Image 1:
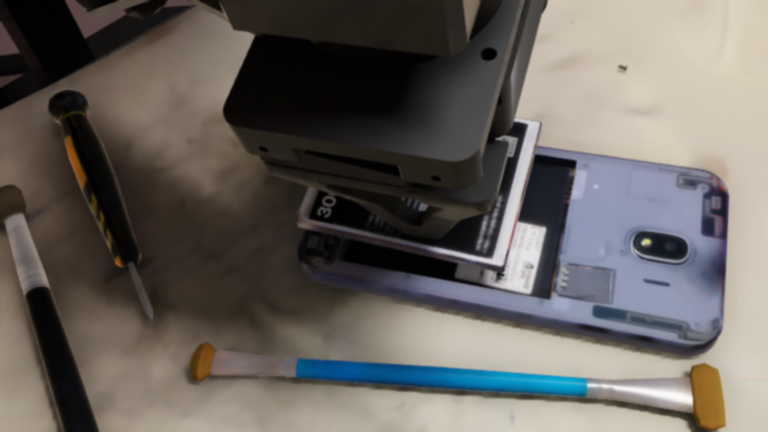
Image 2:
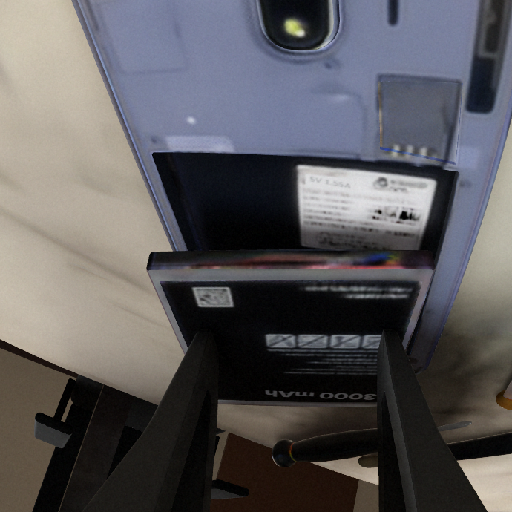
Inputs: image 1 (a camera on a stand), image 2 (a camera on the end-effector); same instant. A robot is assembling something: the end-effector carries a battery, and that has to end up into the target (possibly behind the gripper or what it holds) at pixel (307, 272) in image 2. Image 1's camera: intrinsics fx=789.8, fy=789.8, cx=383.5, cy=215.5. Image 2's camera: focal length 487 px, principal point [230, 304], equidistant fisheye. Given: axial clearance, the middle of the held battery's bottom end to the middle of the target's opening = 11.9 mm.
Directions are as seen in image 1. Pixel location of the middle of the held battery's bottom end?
[420, 177]

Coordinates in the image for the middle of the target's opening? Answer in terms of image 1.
[461, 208]

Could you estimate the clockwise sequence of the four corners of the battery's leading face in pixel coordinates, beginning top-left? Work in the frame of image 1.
[349, 94], [541, 128], [504, 274], [297, 227]

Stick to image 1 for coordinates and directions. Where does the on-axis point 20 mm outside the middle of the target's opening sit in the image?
[460, 175]

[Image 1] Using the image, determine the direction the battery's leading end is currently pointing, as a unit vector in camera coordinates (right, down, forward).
[0.13, 0.46, 0.88]

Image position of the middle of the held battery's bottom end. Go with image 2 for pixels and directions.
[293, 339]

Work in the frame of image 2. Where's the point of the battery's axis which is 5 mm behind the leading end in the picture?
[293, 355]

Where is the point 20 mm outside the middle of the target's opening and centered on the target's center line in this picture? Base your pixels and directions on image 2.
[294, 338]

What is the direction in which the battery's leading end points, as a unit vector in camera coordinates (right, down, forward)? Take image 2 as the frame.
[0.09, -0.84, 0.54]

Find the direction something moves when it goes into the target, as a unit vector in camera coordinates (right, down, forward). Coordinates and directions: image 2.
[0.25, -0.83, 0.49]

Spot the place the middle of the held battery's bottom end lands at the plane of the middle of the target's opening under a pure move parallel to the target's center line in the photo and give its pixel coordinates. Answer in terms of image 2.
[301, 303]

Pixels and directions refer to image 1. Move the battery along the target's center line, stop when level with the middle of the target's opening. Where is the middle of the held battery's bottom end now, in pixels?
[422, 196]

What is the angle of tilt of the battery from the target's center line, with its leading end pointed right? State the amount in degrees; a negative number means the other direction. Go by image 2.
-9

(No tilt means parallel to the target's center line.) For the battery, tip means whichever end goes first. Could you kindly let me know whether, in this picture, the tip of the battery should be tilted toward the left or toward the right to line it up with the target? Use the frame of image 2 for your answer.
The tip should be tilted toward the right.

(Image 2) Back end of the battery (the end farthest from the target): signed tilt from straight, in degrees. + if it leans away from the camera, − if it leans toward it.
-2°

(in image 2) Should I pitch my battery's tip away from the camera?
No.

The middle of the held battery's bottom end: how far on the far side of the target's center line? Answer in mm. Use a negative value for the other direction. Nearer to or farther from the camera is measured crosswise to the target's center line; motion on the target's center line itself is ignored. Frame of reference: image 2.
16.3

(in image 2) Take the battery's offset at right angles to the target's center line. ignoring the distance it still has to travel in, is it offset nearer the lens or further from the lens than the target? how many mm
further from the lens, 16.3 mm

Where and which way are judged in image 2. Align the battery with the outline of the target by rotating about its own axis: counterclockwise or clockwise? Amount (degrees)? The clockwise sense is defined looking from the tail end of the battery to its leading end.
2° counterclockwise
